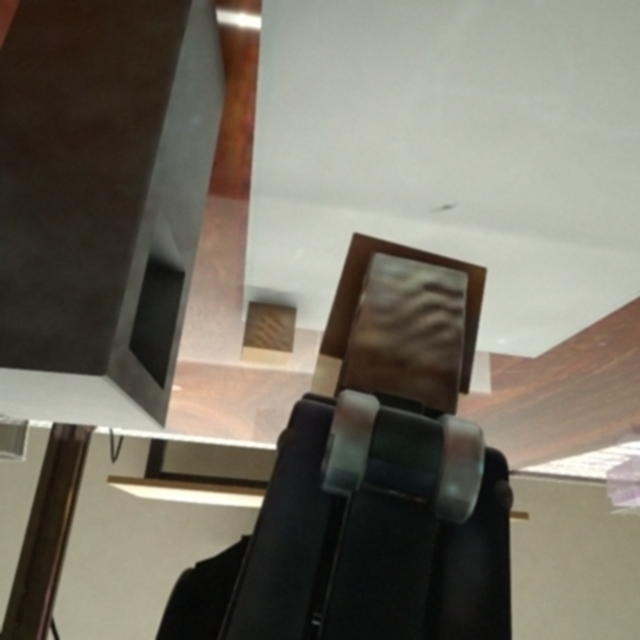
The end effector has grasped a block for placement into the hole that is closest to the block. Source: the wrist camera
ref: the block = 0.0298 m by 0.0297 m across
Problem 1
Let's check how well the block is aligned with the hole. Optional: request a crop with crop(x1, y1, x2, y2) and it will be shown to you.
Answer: crop(30, 120, 390, 480)
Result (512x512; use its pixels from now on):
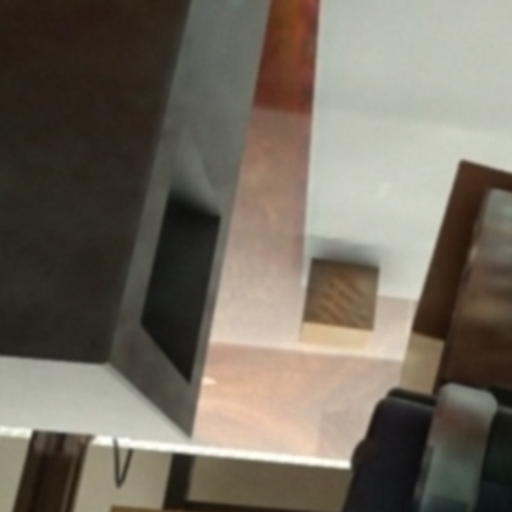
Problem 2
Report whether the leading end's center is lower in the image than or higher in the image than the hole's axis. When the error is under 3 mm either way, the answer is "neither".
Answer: neither
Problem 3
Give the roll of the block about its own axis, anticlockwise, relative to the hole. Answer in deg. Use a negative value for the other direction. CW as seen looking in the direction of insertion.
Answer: -4
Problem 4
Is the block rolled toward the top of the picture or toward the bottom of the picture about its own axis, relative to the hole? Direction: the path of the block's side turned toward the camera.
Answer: up
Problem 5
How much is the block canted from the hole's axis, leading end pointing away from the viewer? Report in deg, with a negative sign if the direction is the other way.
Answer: 4
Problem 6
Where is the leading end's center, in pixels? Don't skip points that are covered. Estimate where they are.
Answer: [426, 283]
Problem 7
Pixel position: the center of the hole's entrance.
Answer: [187, 261]
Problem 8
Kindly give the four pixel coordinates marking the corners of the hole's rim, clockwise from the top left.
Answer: [184, 117], [221, 216], [189, 385], [139, 323]
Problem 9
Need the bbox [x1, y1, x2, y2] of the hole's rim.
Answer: [139, 117, 221, 385]
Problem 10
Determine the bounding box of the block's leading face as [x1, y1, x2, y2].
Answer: [395, 157, 460, 397]
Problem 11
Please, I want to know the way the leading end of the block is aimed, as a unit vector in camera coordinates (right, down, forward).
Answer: [-0.96, -0.27, 0.04]
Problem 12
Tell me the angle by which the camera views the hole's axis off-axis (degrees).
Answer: 75
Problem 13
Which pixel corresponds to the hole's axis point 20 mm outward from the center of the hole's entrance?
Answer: [314, 272]
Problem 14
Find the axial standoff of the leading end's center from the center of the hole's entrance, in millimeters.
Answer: 37.9
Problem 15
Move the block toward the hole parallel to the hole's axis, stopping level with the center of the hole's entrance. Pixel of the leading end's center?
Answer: [190, 262]
